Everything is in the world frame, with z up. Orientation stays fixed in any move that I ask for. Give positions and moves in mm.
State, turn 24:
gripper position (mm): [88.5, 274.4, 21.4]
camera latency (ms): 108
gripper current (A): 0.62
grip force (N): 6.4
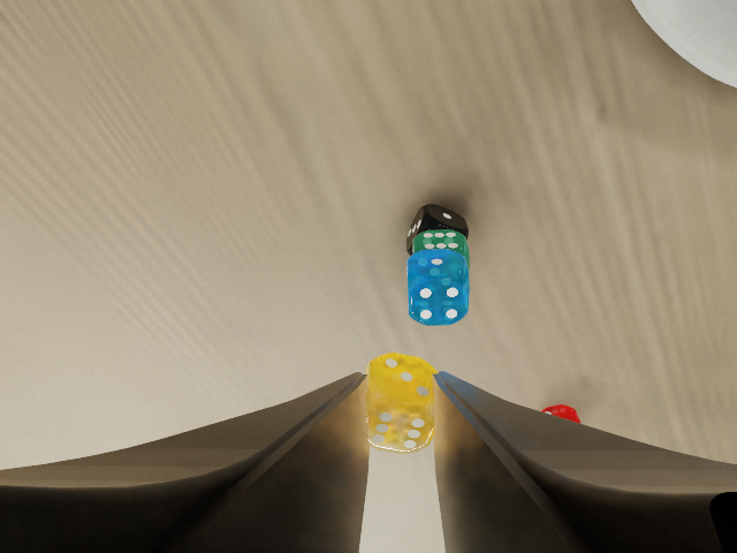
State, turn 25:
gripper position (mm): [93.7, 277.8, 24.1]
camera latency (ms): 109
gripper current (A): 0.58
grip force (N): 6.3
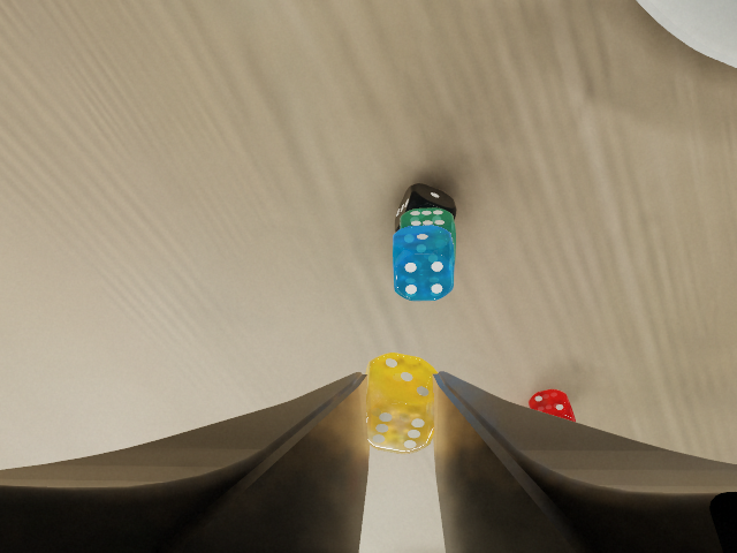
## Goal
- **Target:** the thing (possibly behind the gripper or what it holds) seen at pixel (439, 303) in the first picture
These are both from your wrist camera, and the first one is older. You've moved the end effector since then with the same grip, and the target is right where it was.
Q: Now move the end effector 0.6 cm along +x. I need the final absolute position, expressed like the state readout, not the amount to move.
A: [99.7, 277.8, 24.1]
